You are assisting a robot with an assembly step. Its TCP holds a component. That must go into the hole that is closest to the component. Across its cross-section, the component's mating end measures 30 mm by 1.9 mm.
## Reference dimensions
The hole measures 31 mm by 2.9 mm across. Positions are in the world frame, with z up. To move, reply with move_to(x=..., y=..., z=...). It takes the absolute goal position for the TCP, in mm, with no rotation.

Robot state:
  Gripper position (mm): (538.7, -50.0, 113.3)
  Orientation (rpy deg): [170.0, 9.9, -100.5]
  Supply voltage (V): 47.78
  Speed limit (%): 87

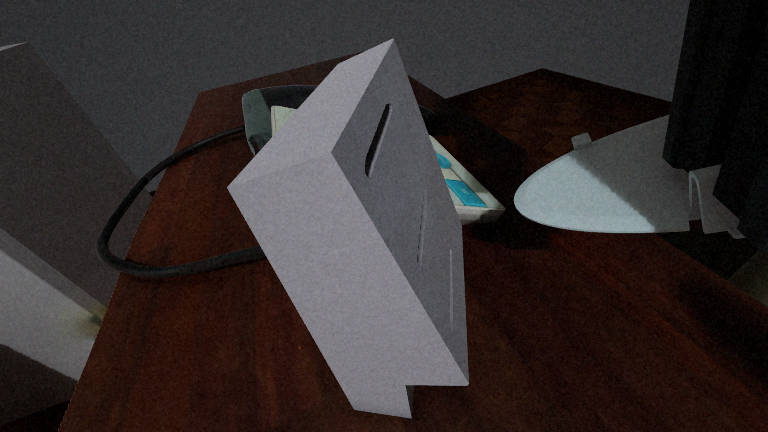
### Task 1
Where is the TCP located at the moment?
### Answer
(538.7, -50.0, 113.3)
